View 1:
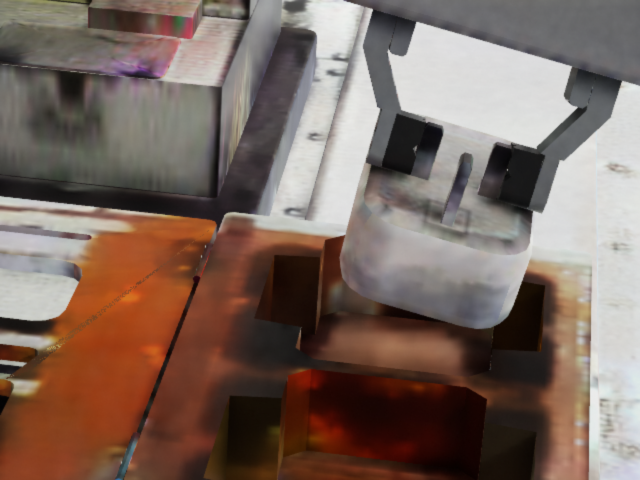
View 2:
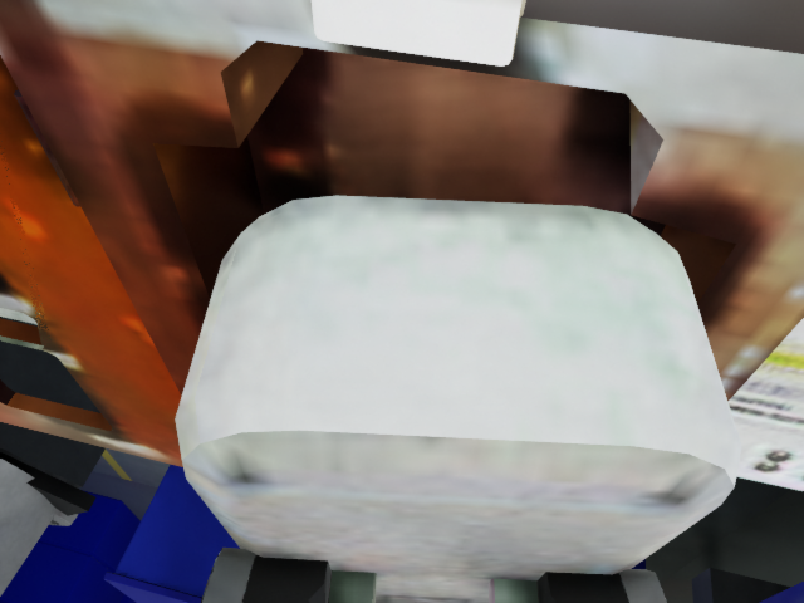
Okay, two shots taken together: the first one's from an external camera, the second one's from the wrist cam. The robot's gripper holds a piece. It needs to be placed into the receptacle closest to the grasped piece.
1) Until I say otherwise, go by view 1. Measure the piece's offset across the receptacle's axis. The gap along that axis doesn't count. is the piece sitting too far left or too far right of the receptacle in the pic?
too far right
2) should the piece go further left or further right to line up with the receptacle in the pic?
further left
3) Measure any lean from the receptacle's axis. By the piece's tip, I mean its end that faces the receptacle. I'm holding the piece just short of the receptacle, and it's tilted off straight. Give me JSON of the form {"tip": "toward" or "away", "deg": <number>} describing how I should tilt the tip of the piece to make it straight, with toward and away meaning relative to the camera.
{"tip": "toward", "deg": 3}
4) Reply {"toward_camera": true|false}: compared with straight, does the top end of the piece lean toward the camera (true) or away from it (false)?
{"toward_camera": true}
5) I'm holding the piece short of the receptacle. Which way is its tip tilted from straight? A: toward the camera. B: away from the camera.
B
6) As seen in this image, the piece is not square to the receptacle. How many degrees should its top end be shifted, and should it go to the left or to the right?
11 degrees, to the left
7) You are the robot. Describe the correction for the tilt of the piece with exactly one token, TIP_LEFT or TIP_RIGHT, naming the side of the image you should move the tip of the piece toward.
TIP_RIGHT
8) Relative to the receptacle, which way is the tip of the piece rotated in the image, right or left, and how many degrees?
Left, 11 degrees
